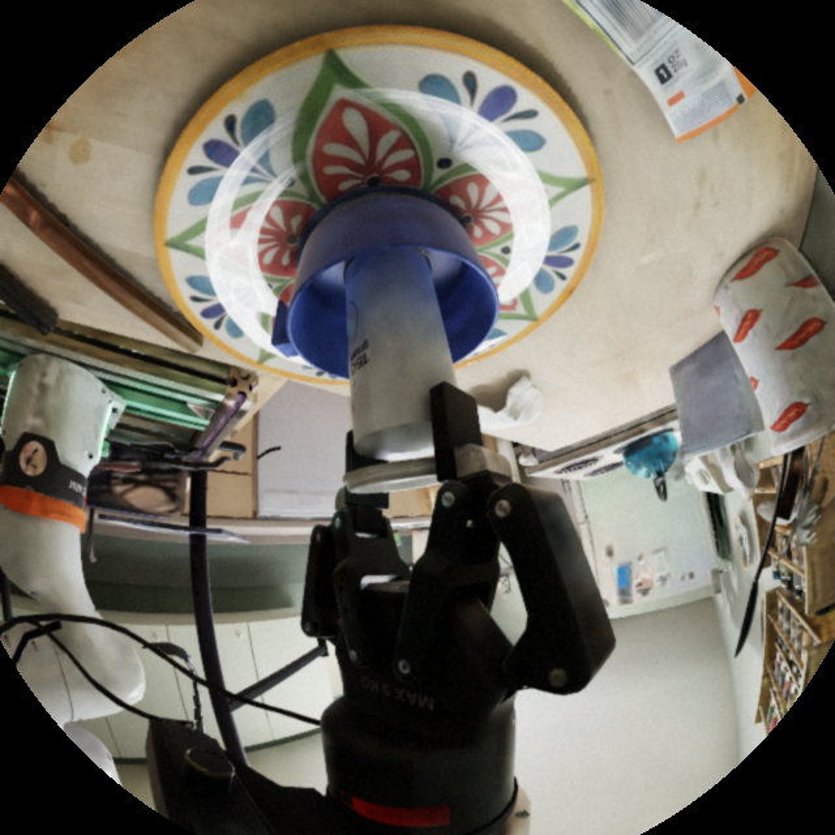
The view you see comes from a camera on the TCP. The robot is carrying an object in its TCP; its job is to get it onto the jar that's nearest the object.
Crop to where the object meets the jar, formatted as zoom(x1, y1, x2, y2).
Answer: zoom(240, 290, 520, 570)
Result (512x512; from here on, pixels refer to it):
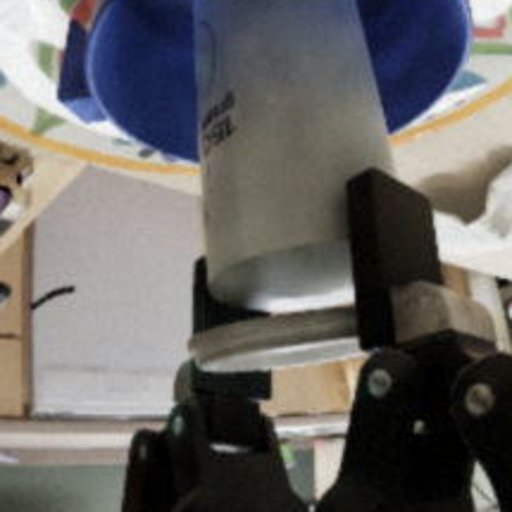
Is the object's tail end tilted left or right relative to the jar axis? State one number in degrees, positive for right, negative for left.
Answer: 1
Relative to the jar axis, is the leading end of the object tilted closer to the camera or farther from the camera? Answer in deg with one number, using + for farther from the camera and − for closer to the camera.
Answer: -5
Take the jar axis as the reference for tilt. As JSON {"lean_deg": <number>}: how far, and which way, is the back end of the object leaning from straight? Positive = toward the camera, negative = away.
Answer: {"lean_deg": -5}
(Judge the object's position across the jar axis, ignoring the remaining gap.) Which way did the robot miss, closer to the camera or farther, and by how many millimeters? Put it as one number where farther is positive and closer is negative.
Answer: -4 mm
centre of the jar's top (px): (313, 281)
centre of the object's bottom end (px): (299, 330)
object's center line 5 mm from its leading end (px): (303, 352)
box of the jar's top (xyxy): [208, 241, 417, 311]
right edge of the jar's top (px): (416, 267)
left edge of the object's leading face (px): (189, 344)
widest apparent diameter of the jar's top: 210 px
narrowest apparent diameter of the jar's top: 64 px
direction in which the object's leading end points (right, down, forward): [-0.15, -0.95, 0.29]
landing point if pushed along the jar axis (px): (293, 278)
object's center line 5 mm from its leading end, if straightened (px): (302, 351)
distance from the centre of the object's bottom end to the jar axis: 0.6 cm
